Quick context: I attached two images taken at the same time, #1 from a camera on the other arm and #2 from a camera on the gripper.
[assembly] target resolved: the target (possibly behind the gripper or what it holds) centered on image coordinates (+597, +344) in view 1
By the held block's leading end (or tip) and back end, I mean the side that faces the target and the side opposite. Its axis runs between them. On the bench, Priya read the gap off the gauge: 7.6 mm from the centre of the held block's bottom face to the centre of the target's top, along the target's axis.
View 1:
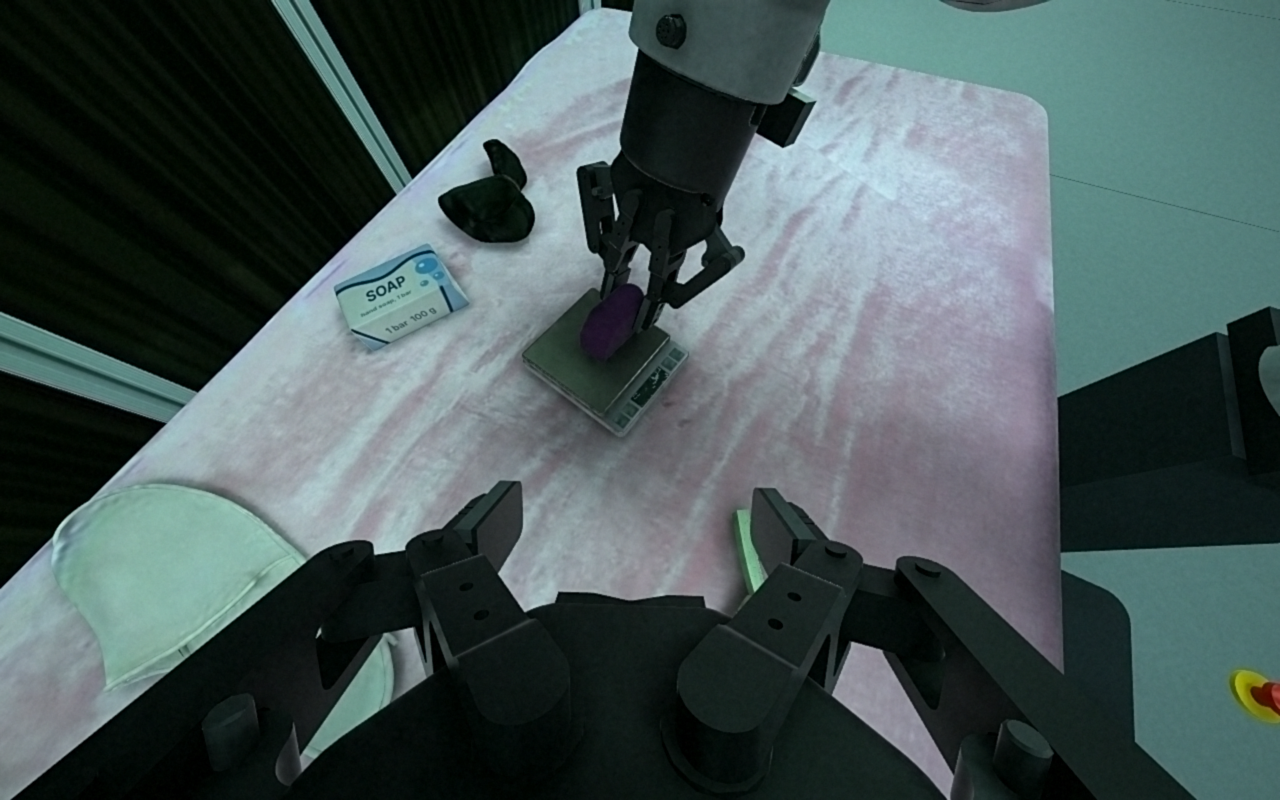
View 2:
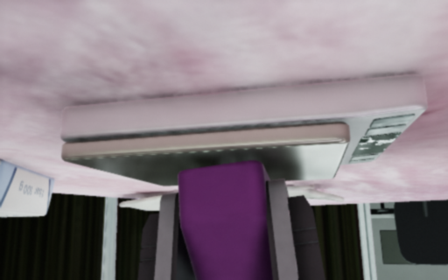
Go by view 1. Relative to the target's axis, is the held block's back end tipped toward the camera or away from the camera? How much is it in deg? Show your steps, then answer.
If it were straight, the held block would be seen about 35° from end-on
It's seen about 36° from end-on
Its back end leans 36 - 35 = 1° away from the camera, so its leading end points toward the camera
So: away, 1°
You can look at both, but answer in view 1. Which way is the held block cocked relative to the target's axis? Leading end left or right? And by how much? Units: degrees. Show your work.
Leading end at (613, 332)
30 mm back along its center line: (616, 310)
If it were straight, that would be at (611, 310)
The difference has a component of 5.3 px right
At about 1.23 px/mm, that's 5.3 / 1.23 = 4.3 mm
Its back end leans asin(4.3 / 30) = 8° that way, so its leading end points left
So: left, 8°
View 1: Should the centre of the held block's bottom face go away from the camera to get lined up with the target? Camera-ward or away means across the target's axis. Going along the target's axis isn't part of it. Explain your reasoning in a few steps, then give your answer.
View 1: leading end at (613, 332), target at (597, 344)
View 2: leading end at (235, 185), target at (225, 171)
Let g be the gap along the axis, d the offset away from view 1's camera, and s the offset to the right in view 1
s ≈ 16.1 mm
In view 1 it looks 8.3 mm out along the axis: 0.55 g + 0.84 d - 0.04 s = 8.3
In view 2 it looks 5.4 mm out along the axis: 0.99 g - 0.07 d - 0.11 s = 5.4
Solving: g = 7.6 mm, d = 5.6 mm
So: no
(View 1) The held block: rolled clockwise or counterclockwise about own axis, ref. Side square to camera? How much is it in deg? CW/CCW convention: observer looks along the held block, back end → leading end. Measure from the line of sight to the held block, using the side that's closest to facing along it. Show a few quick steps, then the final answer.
Across its leading end, its midline runs from (601, 323) to (625, 341)
Square to the camera, that would run from (598, 330) to (629, 334)
So it's rolled about 34° clockwise
So: clockwise, 34°
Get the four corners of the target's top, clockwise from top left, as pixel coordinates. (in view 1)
(519, 354), (592, 284), (673, 335), (602, 416)
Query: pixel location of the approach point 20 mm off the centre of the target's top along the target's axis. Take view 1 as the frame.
(594, 331)
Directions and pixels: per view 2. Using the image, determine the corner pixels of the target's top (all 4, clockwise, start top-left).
(52, 160), (354, 141), (335, 179), (162, 186)
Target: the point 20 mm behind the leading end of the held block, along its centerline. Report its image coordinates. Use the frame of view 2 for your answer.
(240, 239)
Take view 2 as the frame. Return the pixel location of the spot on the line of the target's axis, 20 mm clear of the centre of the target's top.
(226, 219)
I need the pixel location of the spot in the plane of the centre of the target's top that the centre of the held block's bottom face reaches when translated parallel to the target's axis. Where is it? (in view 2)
(234, 165)
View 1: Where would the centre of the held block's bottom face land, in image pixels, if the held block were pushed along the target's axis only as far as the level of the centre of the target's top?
(614, 337)
